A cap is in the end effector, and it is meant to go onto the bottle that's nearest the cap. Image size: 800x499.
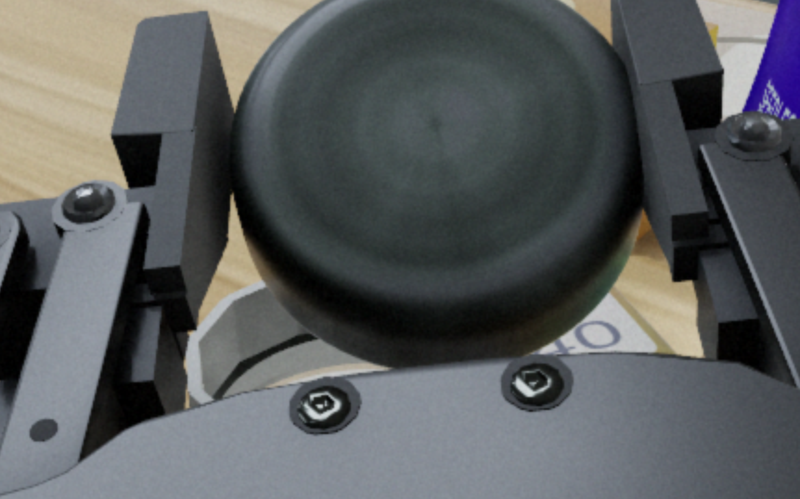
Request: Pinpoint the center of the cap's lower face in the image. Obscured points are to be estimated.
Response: [441, 188]
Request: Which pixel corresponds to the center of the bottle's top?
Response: [346, 348]
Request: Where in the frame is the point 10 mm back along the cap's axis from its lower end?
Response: [437, 139]
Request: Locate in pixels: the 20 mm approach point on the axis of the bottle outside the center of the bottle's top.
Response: [339, 189]
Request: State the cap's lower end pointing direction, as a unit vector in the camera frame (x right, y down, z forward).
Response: [0.03, 0.44, 0.90]
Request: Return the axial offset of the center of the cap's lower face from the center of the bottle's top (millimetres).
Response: 18.9 mm
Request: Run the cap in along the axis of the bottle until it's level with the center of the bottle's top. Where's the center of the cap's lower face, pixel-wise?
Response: [441, 337]
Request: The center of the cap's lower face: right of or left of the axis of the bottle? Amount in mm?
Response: right, 10.4 mm
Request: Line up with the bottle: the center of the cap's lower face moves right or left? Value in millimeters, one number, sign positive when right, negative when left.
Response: -10.4
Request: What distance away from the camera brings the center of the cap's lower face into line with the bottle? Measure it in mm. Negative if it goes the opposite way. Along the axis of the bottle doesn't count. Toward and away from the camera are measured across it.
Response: -1.7
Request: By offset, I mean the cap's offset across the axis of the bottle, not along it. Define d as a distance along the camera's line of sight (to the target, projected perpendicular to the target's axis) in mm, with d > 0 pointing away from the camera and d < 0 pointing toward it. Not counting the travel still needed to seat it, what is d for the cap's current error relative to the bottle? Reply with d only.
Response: 1.7
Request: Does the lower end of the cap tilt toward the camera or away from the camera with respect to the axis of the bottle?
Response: away
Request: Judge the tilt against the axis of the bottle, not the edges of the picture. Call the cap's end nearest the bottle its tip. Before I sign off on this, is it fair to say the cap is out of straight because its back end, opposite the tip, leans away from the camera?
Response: No
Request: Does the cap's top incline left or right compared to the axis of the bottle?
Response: left
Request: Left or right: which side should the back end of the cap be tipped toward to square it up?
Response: Right
